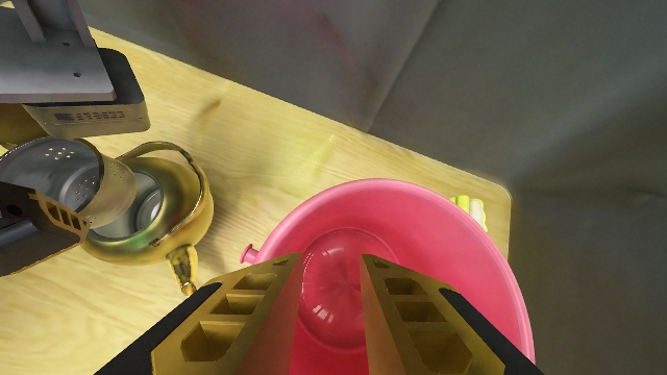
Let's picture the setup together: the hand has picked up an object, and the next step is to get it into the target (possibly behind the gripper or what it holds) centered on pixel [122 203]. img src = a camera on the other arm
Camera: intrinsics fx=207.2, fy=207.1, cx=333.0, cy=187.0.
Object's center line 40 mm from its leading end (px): (48, 180)
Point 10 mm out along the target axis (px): (113, 201)
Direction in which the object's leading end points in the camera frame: [-0.12, 0.27, 0.96]
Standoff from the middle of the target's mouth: 31.1 mm
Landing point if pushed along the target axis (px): (128, 200)
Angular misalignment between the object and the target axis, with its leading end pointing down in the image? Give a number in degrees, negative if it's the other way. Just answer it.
0
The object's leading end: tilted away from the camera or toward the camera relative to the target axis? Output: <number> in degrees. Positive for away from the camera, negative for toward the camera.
0
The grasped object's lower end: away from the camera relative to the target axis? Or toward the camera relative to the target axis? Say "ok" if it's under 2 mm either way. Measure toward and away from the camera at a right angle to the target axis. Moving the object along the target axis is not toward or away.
Toward
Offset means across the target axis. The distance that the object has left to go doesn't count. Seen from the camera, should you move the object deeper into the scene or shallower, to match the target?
Deeper
